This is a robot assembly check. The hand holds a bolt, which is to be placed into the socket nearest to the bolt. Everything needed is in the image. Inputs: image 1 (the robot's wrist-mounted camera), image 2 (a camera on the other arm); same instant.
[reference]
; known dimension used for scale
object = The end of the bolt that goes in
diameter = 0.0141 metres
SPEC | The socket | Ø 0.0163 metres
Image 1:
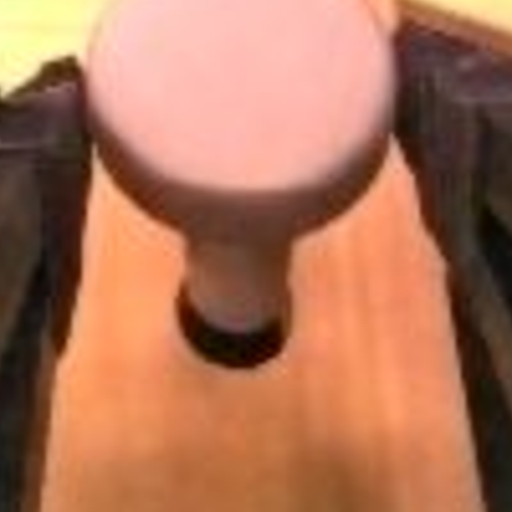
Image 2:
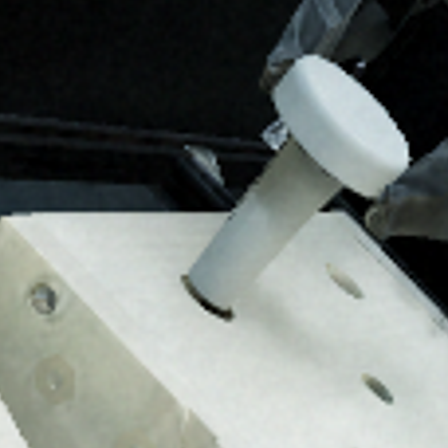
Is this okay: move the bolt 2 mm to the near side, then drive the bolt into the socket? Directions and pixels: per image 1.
No. Swing the bolt's tail end 4 degrees right and 2 degrees to the near side, pivoting on its lower end. Then make that move, and slide it straight in.
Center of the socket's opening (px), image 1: x=234, y=308
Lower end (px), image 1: x=236, y=284
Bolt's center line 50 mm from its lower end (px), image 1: x=238, y=84
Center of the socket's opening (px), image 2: x=208, y=297
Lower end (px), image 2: x=209, y=289
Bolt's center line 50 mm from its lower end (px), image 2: x=341, y=128
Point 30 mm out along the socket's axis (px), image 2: x=281, y=200
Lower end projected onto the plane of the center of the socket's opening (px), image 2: x=203, y=297
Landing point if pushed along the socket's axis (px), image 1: x=235, y=291

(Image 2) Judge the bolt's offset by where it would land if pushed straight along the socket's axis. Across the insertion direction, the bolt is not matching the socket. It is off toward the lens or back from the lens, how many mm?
Toward the lens, 2 mm.
